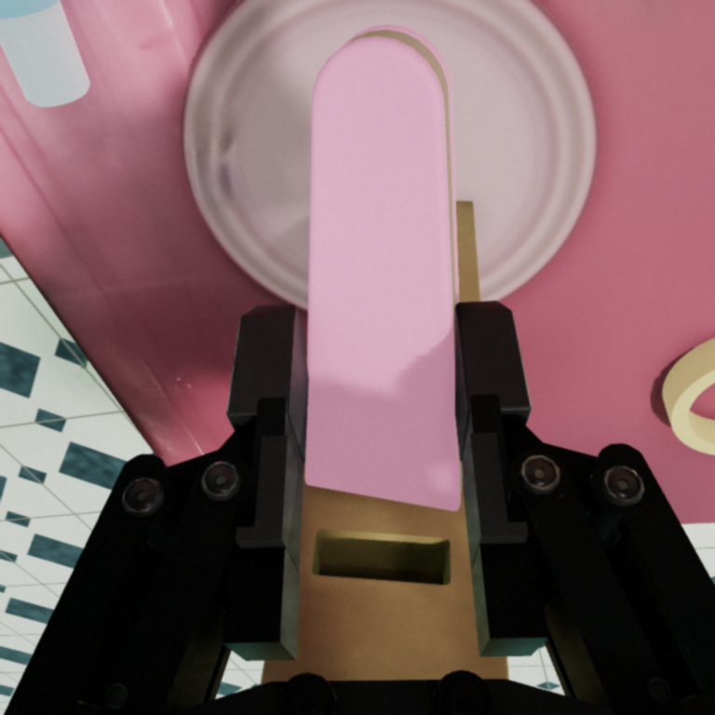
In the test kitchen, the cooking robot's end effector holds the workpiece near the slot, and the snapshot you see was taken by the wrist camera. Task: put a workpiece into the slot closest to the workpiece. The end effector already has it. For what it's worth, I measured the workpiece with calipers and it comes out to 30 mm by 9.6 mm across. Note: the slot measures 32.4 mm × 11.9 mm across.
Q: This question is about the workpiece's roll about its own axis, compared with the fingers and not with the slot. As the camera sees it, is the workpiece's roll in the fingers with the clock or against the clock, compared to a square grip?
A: with the clock
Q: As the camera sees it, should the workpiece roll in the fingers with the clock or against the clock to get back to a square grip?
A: against the clock
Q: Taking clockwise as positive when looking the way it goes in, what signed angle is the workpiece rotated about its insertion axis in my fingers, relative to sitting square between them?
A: 14°
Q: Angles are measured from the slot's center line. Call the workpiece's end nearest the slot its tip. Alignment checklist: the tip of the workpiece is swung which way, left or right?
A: right
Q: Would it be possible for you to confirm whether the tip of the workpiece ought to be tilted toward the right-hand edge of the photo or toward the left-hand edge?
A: It ought to be tilted toward the left-hand edge.
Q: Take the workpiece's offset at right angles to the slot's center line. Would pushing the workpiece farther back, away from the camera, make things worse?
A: No
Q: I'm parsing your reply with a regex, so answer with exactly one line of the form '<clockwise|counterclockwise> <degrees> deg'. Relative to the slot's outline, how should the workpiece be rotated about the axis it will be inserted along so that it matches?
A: counterclockwise 10 deg
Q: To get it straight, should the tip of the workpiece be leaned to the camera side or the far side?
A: Lean it 8° to the far side.
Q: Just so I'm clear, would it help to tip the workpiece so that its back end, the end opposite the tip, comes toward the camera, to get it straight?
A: Yes
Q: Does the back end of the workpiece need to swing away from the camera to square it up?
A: No
